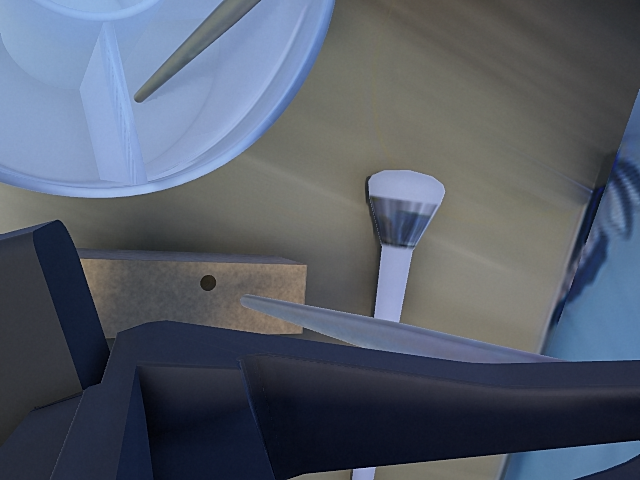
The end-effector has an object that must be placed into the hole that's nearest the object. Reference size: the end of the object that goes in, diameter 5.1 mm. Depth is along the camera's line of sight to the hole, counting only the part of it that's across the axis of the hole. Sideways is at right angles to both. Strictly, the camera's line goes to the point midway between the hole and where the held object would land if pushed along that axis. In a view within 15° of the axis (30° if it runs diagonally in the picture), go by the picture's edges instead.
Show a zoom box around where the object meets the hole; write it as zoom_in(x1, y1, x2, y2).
zoom_in(180, 230, 290, 340)
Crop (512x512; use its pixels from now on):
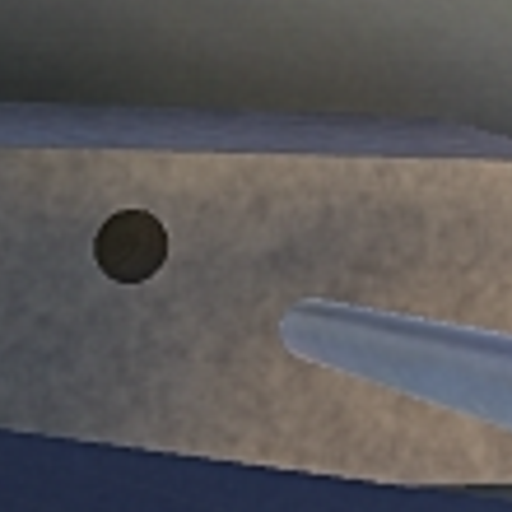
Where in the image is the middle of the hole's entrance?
(131, 246)
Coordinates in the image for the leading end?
(298, 325)
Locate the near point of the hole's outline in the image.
(98, 228)
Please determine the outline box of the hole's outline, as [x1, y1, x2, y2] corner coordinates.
[93, 208, 168, 284]
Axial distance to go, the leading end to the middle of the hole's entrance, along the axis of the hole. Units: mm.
33 mm
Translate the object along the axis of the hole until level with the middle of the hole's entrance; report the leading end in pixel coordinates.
(169, 255)
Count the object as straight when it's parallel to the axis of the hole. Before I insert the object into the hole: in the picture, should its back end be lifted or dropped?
Dropped
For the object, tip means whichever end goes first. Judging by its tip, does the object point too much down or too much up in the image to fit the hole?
down
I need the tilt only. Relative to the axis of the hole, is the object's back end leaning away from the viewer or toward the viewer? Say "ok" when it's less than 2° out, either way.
away
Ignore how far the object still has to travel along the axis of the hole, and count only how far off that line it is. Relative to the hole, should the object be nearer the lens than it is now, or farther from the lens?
Nearer
